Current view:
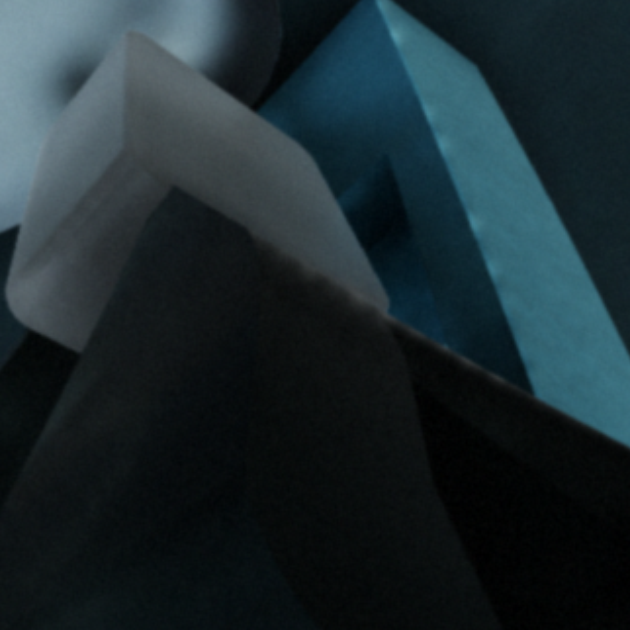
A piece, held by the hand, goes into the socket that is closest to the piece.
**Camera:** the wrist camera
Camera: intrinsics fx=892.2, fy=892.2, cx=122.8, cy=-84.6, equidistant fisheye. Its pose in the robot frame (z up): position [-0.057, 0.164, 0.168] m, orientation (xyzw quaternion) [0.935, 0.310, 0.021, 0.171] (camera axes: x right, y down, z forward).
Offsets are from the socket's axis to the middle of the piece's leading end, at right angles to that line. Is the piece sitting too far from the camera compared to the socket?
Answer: No
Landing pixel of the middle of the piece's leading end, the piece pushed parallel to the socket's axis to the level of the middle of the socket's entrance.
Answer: (353,313)
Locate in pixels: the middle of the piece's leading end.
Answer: (294,280)
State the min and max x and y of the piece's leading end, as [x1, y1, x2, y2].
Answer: [218, 151, 399, 436]
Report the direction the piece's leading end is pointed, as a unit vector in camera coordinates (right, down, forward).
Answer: [0.80, 0.58, 0.18]
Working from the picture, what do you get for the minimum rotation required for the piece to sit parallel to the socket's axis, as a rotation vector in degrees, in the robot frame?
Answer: [0, -2, 1]
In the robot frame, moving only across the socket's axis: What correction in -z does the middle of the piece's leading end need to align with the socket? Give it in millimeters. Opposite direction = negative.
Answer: 2.5
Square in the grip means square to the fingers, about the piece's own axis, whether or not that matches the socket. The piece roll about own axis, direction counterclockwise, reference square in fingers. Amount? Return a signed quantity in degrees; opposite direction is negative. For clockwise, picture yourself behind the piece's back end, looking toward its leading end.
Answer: 9
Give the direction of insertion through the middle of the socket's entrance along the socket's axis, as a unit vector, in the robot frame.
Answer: [1.00, 0.00, 0.00]
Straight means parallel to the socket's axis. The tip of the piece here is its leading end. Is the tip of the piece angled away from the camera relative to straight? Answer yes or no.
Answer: yes
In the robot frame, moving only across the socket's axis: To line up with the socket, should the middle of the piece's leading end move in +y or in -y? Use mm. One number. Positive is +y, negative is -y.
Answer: 0.5
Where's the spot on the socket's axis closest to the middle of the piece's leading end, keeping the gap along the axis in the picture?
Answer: (295,265)
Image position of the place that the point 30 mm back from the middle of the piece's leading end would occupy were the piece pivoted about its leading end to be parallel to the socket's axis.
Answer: (107,169)
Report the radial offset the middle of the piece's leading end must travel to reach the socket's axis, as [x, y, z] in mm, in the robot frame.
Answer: [0.0, 0.5, -2.5]
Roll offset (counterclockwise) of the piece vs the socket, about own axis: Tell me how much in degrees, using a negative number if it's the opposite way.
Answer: 10
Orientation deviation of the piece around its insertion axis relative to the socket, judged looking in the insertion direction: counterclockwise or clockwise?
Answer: counterclockwise
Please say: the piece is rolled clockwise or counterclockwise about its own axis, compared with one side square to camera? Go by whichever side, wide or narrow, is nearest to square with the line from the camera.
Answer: Clockwise
